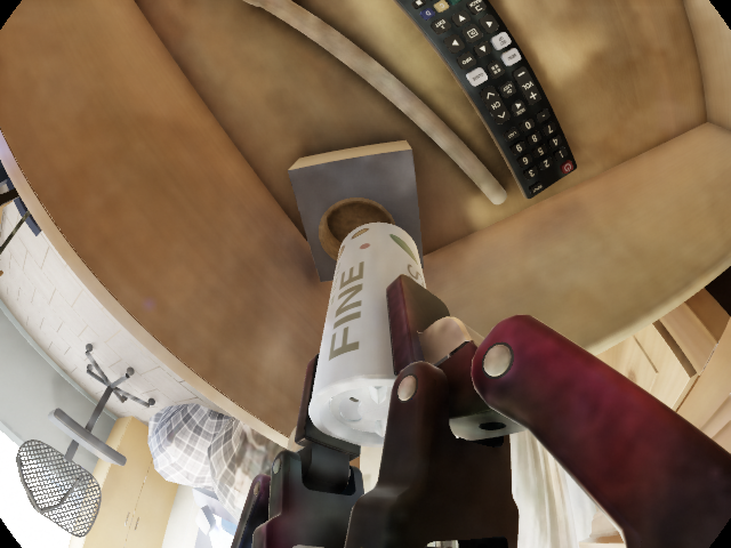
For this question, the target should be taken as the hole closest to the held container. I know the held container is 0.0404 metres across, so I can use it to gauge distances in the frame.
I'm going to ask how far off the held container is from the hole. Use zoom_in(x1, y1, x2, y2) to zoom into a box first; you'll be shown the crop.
zoom_in(180, 190, 500, 510)
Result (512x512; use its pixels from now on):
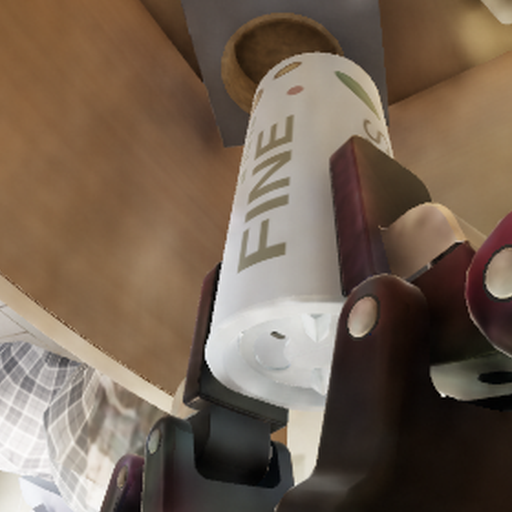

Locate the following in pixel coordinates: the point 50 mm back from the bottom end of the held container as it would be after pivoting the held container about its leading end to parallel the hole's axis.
[320, 217]

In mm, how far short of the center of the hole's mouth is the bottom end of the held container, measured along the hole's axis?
23.0 mm

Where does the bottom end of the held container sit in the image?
[316, 107]

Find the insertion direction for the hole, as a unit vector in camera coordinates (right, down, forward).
[0.02, -0.57, 0.82]

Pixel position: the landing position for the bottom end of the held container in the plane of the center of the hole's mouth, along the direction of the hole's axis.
[315, 74]

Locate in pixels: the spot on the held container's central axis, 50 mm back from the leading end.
[318, 213]

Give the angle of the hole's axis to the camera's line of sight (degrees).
27°

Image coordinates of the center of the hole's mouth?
[283, 71]

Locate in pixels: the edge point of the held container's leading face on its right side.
[378, 109]

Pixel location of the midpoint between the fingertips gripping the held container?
[304, 228]

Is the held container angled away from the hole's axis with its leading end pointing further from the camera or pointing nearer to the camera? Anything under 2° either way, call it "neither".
neither

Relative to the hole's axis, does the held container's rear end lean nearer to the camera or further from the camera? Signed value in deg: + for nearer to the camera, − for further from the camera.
1

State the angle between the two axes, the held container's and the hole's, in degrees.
1°
